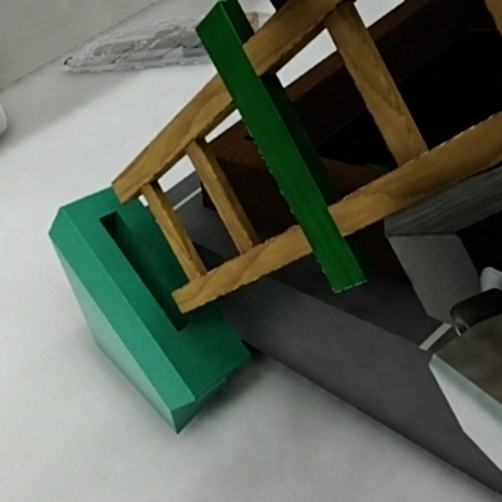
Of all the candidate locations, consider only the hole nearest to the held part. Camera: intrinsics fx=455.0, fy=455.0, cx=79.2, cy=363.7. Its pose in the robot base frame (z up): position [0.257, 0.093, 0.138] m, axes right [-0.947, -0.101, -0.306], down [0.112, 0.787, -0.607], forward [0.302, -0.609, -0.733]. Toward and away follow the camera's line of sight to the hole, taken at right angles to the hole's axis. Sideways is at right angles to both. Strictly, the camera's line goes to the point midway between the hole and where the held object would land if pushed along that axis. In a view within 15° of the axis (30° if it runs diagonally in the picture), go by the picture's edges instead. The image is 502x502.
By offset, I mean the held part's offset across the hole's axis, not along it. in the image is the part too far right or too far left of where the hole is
too far left
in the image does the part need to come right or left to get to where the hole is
right
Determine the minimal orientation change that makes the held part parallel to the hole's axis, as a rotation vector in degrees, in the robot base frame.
[3, 11, -2]
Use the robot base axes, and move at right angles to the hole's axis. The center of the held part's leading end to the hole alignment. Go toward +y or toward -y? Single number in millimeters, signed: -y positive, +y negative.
-1.0
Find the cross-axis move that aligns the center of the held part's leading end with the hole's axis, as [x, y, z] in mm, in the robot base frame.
[-2.2, 1.0, -2.2]
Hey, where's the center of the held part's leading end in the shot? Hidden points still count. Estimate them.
(153, 246)
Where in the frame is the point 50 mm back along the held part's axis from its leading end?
(308, 134)
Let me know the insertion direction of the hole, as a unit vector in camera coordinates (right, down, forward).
[-0.32, 0.31, 0.90]
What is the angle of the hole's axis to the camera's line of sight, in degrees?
40.2°
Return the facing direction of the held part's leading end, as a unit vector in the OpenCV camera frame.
[-0.48, 0.23, 0.84]
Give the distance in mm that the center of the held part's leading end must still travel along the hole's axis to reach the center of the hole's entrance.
10.5 mm
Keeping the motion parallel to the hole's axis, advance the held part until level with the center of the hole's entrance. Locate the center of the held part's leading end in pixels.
(138, 264)
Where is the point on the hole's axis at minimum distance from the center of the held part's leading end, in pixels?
(162, 252)
